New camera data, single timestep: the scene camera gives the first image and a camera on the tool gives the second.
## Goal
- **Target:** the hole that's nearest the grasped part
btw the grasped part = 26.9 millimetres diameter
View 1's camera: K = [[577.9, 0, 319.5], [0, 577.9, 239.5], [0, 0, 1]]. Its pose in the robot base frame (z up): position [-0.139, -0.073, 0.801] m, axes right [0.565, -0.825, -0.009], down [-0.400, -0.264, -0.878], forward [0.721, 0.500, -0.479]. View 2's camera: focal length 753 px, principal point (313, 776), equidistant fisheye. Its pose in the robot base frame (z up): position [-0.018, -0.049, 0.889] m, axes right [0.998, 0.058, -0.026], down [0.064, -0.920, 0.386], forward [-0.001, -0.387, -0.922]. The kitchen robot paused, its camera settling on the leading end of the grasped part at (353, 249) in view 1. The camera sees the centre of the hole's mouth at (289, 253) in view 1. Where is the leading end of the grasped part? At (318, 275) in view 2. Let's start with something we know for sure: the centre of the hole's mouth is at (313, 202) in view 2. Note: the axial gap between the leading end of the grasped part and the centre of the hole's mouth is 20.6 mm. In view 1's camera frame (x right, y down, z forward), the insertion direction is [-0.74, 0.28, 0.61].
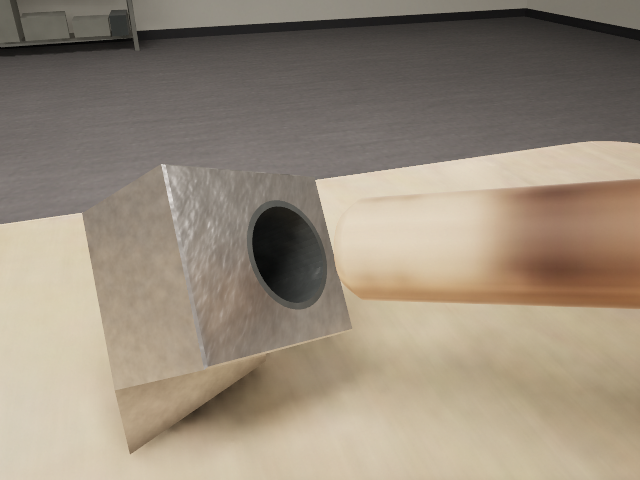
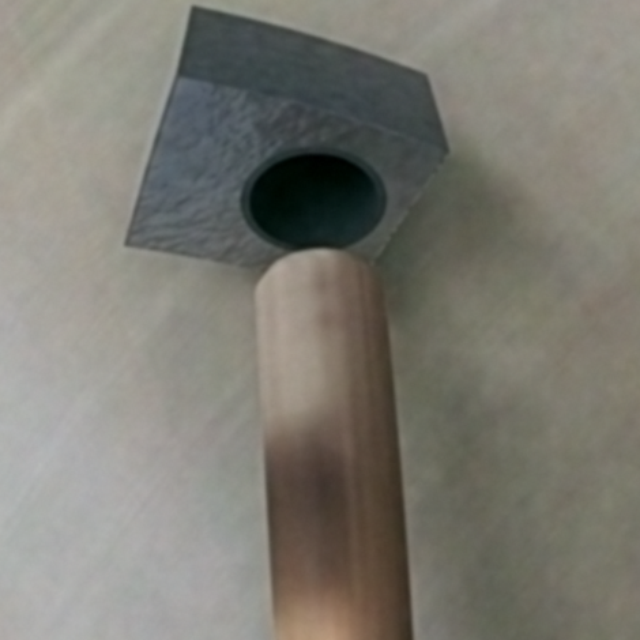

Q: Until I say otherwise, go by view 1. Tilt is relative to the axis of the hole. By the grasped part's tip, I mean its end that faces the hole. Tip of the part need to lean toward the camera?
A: No

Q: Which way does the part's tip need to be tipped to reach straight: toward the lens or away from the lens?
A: Away from the lens, by 5.5°.

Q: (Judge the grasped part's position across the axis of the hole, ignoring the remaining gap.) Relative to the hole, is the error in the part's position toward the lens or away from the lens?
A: Away from the lens

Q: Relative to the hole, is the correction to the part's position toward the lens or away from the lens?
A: Toward the lens

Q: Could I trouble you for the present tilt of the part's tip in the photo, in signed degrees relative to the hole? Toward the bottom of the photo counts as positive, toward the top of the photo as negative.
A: -16.1°

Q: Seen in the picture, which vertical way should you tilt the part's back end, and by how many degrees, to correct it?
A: Up, 16.1°

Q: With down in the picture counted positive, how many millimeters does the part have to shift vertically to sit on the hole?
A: -4.8 mm

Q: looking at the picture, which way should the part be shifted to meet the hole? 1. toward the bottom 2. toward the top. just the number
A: 2

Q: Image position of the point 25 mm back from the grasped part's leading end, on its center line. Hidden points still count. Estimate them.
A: (444, 247)

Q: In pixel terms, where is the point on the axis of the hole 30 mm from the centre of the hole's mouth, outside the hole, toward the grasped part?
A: (373, 222)

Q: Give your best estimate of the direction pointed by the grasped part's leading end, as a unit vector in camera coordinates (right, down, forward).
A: [-0.86, 0.02, 0.51]

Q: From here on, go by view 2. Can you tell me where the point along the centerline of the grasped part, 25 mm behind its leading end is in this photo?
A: (326, 377)

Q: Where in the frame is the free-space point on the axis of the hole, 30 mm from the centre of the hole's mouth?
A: (318, 288)

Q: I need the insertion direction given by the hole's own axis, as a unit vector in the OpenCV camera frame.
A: [-0.03, -0.99, 0.16]

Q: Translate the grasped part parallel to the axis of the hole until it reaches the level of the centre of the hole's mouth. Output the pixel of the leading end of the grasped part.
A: (315, 218)

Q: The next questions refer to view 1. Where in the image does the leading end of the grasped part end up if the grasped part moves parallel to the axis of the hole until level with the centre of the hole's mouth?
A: (298, 268)

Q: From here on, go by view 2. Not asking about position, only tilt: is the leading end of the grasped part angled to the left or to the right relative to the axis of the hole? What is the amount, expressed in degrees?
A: 1.2° left
